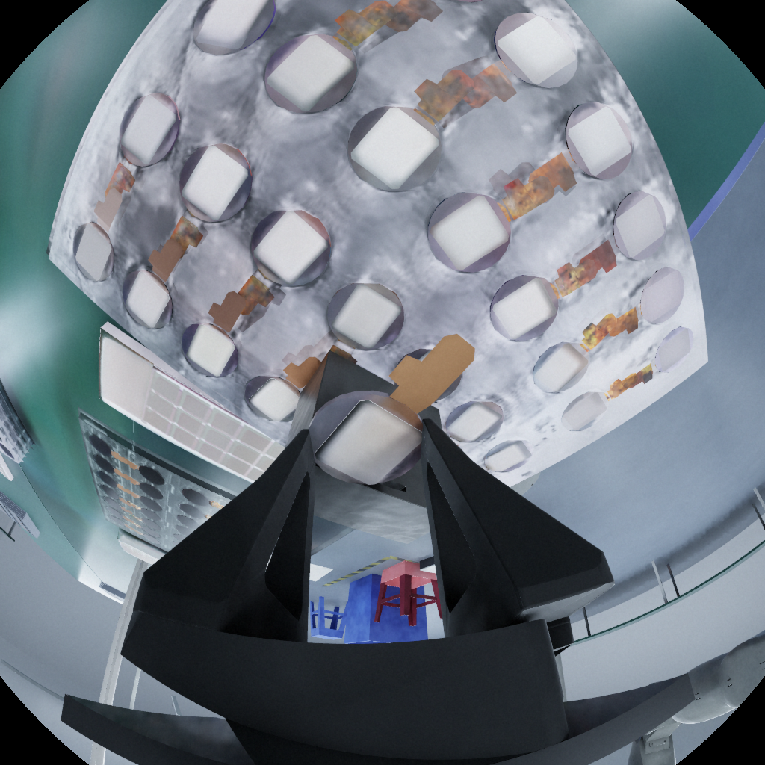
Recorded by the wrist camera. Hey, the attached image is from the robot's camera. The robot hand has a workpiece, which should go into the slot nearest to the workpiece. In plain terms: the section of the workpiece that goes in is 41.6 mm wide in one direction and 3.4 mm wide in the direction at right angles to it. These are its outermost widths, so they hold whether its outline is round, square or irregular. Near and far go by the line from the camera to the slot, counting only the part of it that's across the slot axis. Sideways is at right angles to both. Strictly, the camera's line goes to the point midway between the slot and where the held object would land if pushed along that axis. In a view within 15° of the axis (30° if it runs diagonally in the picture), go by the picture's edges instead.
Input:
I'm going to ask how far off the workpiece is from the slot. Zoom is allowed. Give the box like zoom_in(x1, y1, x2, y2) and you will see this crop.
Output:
zoom_in(220, 270, 550, 600)
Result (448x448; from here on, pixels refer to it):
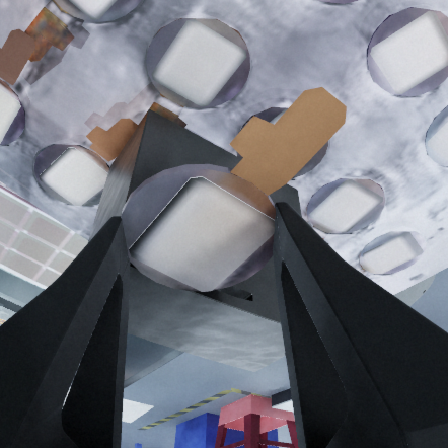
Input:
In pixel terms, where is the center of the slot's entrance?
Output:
[200, 278]
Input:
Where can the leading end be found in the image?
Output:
[158, 280]
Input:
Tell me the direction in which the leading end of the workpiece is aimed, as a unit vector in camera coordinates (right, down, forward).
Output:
[-0.58, 0.70, 0.41]
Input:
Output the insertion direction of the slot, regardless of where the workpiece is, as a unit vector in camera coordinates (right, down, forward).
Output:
[-0.56, 0.64, 0.53]
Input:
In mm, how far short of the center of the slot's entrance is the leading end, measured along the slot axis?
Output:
6.7 mm
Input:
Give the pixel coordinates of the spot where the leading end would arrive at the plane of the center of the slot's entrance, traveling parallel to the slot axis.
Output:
[147, 290]
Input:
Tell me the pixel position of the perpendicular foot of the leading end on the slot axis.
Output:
[212, 268]
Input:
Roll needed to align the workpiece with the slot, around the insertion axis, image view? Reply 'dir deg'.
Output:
ccw 2
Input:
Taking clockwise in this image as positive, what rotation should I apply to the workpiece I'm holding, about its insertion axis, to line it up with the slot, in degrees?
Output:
-2°
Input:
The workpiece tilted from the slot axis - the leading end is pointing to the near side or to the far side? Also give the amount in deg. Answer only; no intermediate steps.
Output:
7° to the near side
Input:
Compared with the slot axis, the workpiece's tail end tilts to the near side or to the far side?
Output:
far side
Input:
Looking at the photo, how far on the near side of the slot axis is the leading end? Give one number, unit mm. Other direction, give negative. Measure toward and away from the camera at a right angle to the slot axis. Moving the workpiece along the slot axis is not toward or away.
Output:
+19.7
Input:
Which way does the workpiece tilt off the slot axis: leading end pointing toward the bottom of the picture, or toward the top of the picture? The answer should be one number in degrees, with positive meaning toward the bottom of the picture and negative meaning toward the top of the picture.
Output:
+3
